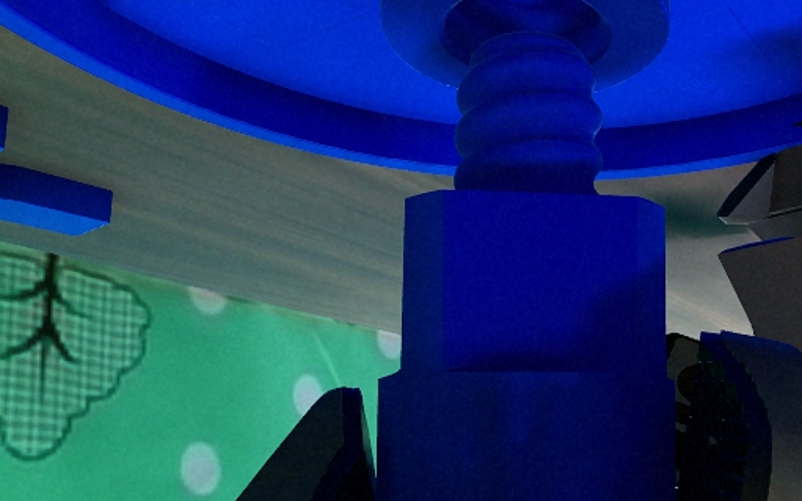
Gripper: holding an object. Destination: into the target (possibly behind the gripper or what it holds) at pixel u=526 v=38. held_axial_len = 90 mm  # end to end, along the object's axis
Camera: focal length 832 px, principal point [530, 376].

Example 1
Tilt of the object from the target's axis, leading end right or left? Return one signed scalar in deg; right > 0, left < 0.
-1
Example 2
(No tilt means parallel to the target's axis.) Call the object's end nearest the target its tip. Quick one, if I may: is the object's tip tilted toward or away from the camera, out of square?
Toward
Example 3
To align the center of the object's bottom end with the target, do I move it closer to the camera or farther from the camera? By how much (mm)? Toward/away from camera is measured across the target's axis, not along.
0.5 mm farther
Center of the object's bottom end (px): [528, 56]
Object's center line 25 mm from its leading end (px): [527, 219]
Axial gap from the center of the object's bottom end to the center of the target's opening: 3.2 mm
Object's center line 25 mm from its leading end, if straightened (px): [523, 217]
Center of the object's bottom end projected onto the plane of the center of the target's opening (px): [529, 36]
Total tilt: 3 deg
